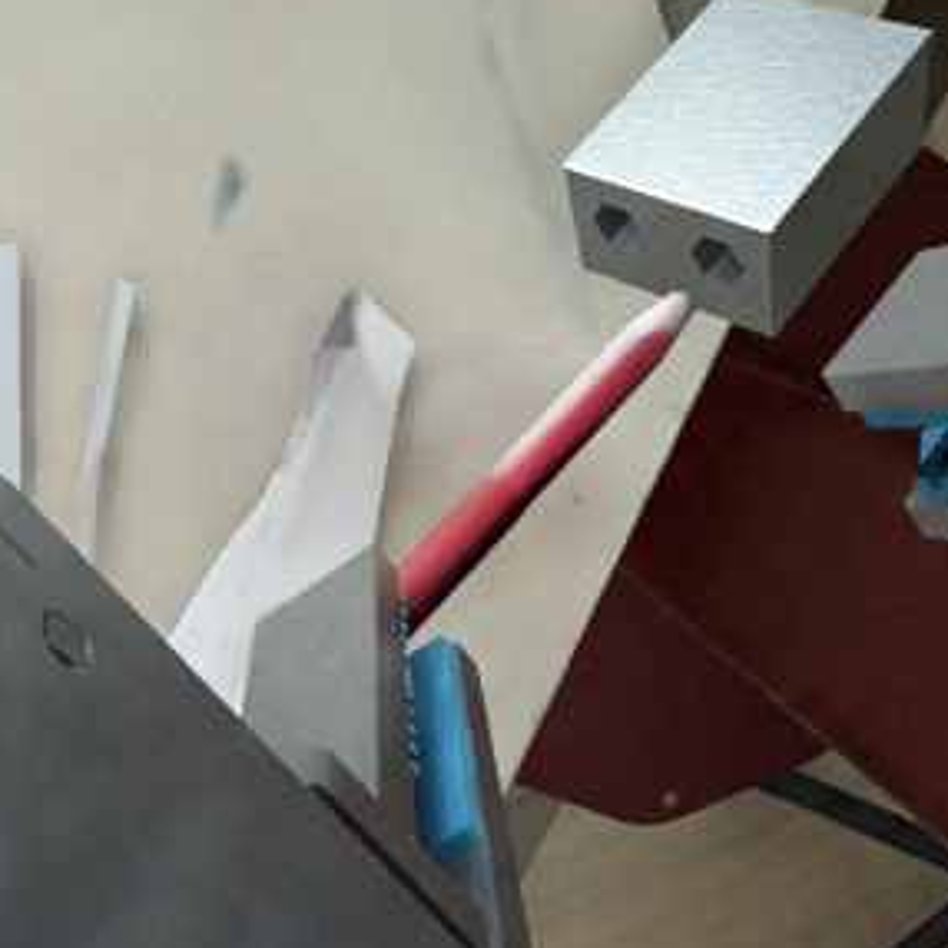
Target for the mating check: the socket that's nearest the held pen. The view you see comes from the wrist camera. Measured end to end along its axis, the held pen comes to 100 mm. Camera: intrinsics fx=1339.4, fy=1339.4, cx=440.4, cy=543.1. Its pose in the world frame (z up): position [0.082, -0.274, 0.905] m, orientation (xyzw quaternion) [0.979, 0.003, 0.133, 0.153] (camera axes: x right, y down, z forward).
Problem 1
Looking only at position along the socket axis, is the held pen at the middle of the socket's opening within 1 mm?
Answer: no

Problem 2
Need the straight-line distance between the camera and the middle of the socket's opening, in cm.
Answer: 24.4 cm

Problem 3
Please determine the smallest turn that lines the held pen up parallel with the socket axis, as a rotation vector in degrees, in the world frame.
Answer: [-2, 3, 2]

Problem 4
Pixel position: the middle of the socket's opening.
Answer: (716, 261)

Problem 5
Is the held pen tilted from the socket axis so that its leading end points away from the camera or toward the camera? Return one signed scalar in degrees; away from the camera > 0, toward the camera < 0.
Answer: -2

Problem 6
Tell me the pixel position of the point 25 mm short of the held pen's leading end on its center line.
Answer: (602, 389)

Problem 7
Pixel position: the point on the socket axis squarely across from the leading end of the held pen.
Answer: (689, 294)

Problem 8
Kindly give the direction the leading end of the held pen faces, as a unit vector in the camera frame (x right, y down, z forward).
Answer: [0.65, -0.69, 0.31]

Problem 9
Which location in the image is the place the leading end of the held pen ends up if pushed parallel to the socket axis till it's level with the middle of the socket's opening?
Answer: (718, 261)

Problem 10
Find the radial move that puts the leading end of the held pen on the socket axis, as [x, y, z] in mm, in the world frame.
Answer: [-0.2, 0.0, -0.3]

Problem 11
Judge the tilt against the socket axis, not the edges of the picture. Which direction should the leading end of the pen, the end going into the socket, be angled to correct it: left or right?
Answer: left

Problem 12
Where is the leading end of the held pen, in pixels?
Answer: (691, 294)
